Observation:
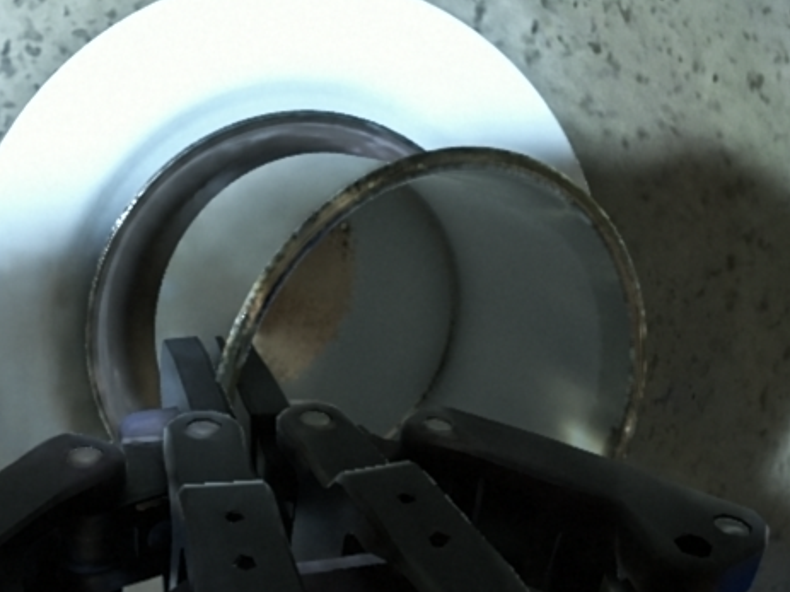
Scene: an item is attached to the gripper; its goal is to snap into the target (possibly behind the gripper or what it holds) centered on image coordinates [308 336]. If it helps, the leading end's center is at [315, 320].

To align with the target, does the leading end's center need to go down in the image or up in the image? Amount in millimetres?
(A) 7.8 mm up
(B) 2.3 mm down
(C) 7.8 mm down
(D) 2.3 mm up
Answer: C

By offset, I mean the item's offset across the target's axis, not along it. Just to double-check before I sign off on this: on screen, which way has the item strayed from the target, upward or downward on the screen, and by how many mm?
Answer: Upward, 7.8 mm

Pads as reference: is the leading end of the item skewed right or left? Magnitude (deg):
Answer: 2° left

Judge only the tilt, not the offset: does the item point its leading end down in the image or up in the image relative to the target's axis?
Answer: up

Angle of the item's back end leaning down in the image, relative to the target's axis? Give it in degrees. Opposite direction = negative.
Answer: 3

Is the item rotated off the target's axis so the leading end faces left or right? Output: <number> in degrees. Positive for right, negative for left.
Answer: -7
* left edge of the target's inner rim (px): [93, 335]
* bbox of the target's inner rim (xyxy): [93, 119, 498, 535]
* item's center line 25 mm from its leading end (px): [351, 343]
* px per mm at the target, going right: 3.2
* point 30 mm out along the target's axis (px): [336, 358]
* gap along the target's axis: 17.4 mm
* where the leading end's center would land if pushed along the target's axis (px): [300, 310]
